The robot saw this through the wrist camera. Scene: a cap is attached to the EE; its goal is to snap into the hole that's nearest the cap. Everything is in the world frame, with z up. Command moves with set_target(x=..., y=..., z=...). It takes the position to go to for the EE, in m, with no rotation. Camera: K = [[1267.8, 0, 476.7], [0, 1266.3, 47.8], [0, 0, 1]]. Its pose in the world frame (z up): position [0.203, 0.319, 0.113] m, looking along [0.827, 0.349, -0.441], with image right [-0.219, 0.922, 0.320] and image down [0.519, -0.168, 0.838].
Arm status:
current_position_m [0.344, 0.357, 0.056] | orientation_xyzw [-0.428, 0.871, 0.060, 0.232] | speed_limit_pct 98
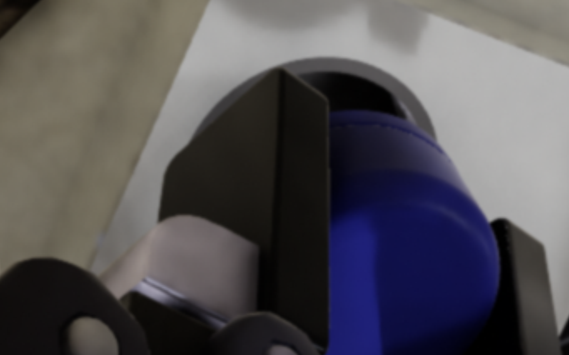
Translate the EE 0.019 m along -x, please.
set_target(x=0.325, y=0.357, z=0.056)
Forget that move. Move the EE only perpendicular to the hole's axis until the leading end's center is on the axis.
set_target(x=0.346, y=0.358, z=0.057)
